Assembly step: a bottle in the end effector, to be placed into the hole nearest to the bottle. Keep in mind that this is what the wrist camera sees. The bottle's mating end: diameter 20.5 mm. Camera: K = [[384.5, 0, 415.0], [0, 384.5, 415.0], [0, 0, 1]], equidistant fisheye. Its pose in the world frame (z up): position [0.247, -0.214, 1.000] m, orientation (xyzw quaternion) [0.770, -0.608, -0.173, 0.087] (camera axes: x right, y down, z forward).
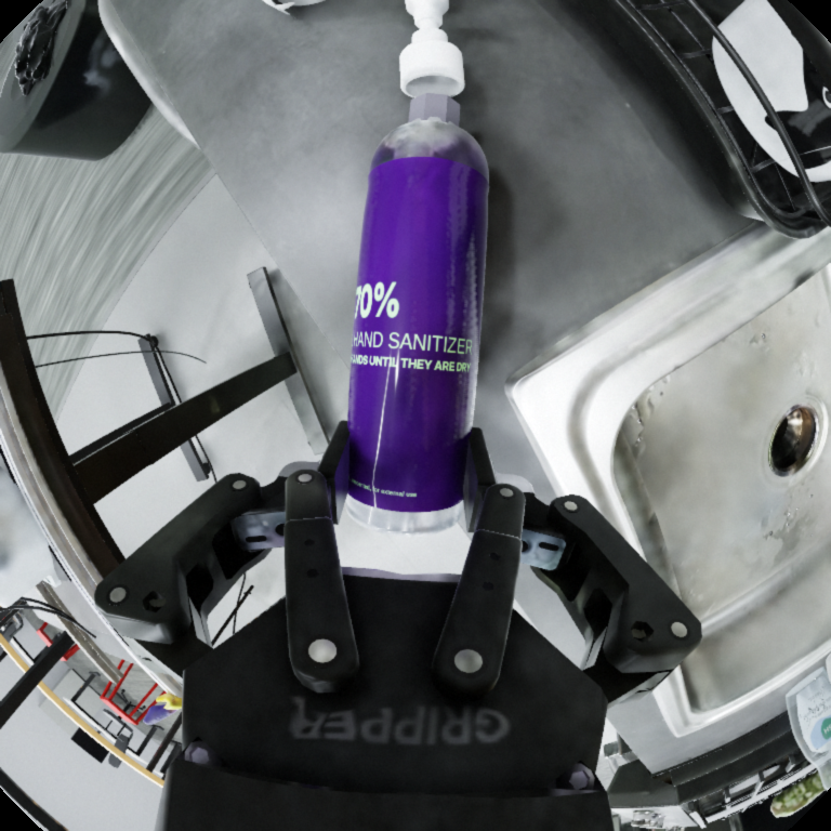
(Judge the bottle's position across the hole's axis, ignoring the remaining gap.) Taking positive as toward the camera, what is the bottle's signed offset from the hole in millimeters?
-2 mm

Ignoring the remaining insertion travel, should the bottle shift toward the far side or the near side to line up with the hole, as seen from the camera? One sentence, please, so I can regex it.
It should shift toward the near side.

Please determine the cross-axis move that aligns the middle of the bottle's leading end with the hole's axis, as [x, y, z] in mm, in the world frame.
[0.0, 0.2, 1.8]

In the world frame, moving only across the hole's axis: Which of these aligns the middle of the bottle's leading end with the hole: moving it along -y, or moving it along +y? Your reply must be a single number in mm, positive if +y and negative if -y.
0

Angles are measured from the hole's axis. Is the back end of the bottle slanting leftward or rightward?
It slants leftward.

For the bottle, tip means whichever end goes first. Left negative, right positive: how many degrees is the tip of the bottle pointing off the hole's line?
6°

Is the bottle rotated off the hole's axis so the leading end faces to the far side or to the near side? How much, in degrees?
far side, 11°

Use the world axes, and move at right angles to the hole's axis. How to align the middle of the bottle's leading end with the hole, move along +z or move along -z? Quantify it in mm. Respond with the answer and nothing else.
+z, 2 mm

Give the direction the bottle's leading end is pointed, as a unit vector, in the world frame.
[0.97, 0.16, -0.20]
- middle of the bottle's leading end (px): x=434, y=107
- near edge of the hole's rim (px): x=432, y=75
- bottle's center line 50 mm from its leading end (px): x=427, y=206
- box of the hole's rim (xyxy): [405, 75, 459, 98]
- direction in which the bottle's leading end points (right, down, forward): [0.07, -0.98, -0.16]
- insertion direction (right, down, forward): [-0.04, -0.94, -0.34]
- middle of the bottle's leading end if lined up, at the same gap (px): x=433, y=105
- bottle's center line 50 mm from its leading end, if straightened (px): x=440, y=213
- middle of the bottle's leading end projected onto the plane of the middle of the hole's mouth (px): x=433, y=89
